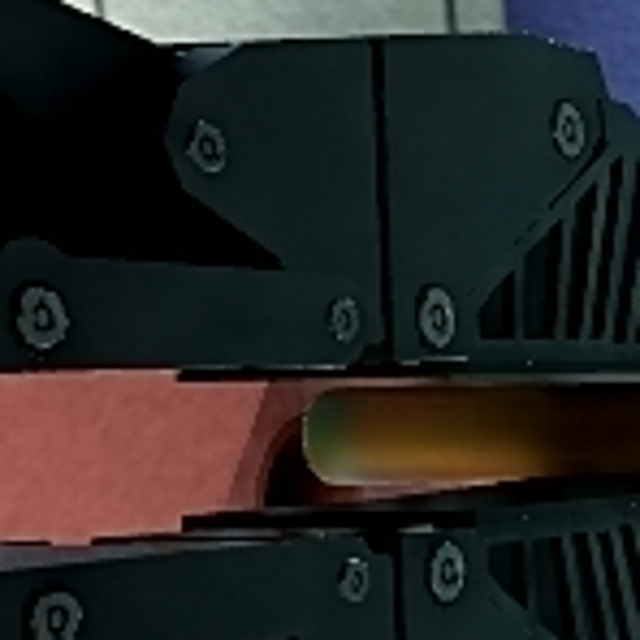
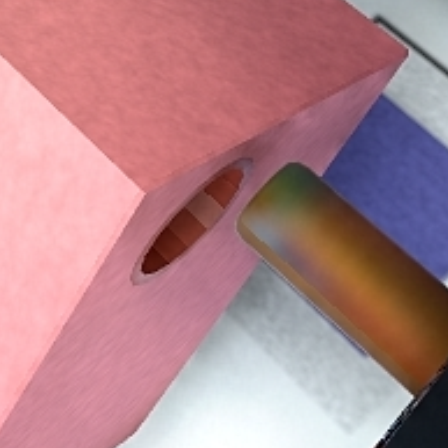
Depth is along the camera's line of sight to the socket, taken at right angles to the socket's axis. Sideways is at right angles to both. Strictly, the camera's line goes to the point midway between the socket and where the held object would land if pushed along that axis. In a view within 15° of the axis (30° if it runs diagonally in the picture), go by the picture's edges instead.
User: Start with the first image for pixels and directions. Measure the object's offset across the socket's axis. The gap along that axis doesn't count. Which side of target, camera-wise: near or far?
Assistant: Near.

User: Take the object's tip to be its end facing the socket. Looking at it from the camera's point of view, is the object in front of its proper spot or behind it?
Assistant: front

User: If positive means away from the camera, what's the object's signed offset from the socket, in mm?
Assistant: -4 mm

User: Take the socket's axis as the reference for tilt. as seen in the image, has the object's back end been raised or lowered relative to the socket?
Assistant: it's been raised.

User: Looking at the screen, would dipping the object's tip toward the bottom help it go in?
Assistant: No

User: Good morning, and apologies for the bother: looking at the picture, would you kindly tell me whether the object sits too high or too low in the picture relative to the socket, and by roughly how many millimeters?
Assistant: Too high, by 7 mm

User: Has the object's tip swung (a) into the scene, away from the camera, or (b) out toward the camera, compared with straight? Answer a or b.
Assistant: b

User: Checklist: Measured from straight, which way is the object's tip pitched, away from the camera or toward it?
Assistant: The tip is pitched 6° toward the camera.

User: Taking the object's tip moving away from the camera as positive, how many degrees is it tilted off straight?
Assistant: -6°
